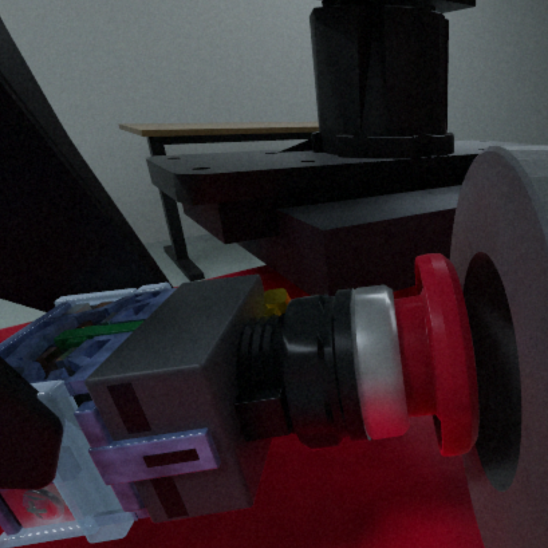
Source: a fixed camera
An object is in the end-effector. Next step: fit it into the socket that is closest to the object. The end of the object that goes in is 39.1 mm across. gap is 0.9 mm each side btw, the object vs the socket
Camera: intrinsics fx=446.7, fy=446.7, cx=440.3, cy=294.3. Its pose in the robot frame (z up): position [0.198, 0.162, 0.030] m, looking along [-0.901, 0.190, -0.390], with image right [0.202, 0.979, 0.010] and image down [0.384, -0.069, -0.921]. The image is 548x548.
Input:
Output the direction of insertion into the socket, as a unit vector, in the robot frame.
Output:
[0.05, 1.00, 0.00]
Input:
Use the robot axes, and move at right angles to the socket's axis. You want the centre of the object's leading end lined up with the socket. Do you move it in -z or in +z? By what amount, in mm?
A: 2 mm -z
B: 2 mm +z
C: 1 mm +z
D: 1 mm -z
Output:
B
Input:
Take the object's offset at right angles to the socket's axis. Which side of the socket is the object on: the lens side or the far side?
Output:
the far side
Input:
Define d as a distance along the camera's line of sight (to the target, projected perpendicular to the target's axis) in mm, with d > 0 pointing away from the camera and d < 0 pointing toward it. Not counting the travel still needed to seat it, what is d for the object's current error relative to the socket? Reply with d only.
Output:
9
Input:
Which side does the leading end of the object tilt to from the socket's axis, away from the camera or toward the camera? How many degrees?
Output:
Toward, 3 degrees
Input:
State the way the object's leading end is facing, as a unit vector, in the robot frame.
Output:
[0.06, 0.99, 0.08]
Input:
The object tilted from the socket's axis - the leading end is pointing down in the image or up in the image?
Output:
Up
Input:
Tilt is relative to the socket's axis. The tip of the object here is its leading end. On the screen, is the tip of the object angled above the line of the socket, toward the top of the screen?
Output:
Yes
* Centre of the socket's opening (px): (483, 367)
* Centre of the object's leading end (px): (466, 348)
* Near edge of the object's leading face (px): (482, 345)
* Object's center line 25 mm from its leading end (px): (340, 365)
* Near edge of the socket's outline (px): (519, 368)
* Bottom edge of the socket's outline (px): (494, 487)
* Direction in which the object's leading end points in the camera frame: [0.99, -0.12, 0.10]
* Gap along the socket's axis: 1 mm
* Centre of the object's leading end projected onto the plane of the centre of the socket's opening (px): (471, 348)
